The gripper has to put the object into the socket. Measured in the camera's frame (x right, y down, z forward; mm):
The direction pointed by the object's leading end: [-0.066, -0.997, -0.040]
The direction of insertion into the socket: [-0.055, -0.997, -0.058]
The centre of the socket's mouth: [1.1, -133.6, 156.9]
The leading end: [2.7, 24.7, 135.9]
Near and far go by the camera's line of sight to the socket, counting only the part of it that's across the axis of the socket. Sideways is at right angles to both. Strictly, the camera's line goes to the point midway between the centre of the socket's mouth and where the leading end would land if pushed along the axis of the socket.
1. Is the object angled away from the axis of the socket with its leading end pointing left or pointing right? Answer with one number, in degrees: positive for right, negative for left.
-1
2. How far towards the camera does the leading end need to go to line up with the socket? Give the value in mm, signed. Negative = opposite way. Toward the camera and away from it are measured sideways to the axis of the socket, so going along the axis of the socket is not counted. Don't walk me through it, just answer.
-30.3
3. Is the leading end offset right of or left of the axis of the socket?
left
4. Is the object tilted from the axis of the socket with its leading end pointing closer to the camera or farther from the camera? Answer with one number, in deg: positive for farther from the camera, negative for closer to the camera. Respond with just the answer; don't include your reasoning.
1
